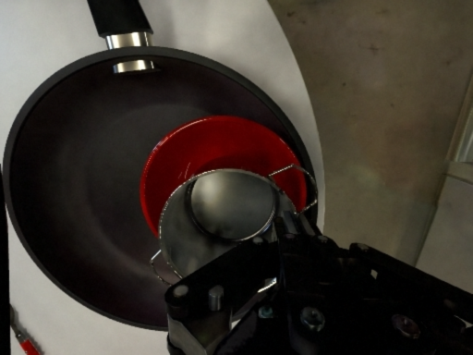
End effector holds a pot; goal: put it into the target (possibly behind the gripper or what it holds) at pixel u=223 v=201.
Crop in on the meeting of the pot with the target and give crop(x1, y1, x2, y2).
crop(90, 30, 360, 300)
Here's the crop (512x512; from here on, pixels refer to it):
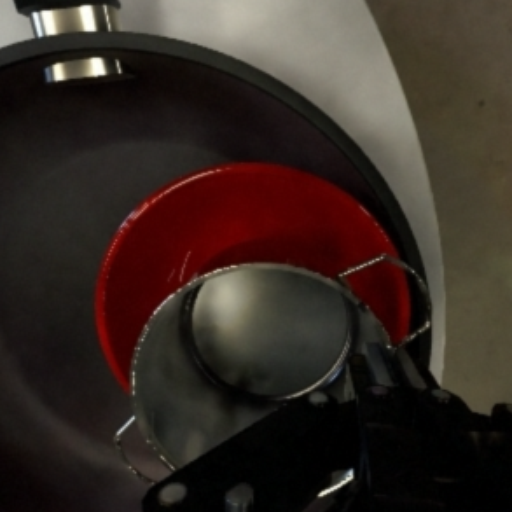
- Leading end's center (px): (269, 325)
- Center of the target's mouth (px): (252, 324)
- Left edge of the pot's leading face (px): (184, 316)
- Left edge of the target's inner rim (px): (103, 309)
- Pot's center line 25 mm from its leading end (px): (268, 345)
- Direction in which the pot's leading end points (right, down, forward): [0.01, -0.25, 0.97]
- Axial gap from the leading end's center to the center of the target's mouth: 3.5 mm
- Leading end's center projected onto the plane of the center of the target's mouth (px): (269, 322)
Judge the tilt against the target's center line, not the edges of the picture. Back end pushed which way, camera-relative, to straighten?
Away from the camera.
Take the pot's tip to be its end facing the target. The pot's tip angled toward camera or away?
away
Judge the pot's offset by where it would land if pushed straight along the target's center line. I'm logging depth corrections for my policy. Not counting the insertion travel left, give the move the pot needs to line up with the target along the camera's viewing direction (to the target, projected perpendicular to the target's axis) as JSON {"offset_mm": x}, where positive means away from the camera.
{"offset_mm": 2.3}
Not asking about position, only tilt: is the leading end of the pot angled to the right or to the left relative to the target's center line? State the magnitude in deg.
0 deg
